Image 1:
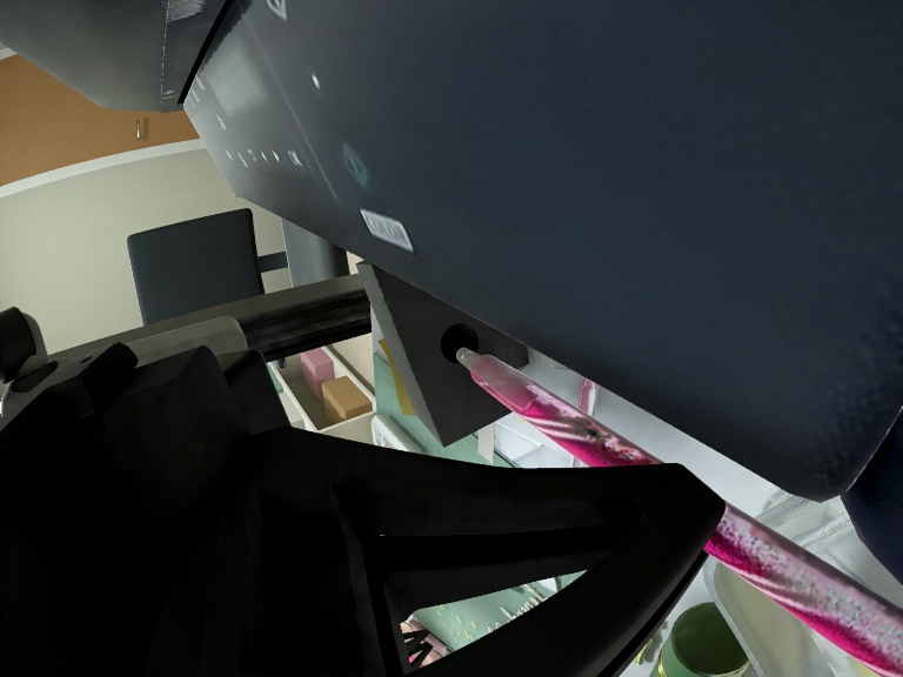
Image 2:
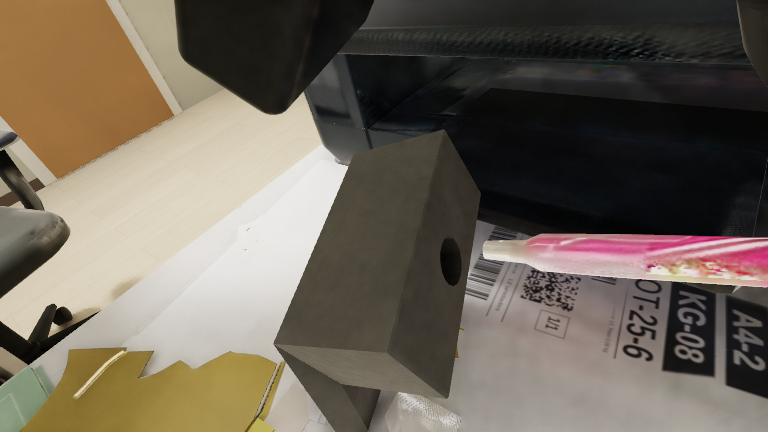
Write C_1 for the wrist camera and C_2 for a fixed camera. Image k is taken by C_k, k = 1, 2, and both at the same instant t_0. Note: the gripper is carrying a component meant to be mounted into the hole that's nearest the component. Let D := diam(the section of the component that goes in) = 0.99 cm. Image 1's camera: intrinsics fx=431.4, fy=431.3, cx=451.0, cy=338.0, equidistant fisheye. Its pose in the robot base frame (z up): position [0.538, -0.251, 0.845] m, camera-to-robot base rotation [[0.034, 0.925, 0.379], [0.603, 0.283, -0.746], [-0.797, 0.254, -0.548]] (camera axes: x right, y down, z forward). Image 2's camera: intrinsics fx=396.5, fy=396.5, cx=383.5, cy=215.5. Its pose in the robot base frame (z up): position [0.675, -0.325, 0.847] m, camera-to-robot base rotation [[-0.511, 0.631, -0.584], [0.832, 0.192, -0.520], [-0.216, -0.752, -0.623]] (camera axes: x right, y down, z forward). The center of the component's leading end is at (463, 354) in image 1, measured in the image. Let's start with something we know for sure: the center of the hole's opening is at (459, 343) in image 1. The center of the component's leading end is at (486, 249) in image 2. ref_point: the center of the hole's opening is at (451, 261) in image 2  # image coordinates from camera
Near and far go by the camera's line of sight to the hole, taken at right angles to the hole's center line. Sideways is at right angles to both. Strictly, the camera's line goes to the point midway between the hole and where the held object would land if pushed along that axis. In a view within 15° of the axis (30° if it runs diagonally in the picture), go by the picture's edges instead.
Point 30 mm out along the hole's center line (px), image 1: (495, 361)
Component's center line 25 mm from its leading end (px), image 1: (500, 380)
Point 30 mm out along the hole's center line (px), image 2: (553, 254)
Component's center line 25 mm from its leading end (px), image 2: (581, 254)
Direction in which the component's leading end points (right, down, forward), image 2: [-0.80, 0.01, 0.60]
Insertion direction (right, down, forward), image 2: [-0.82, 0.13, 0.56]
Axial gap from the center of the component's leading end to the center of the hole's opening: 12.7 mm
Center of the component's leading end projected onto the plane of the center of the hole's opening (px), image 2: (446, 253)
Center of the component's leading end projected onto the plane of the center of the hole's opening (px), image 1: (450, 347)
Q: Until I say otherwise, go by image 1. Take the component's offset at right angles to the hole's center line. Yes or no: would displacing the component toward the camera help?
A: No
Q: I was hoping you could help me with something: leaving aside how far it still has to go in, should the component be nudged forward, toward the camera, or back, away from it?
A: back
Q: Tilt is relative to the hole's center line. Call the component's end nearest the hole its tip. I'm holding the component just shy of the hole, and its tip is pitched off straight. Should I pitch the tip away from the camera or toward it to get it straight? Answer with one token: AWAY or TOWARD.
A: AWAY
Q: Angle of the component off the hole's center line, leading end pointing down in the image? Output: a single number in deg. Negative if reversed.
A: -3
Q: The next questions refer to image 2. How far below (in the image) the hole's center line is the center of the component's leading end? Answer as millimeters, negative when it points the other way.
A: -2.6
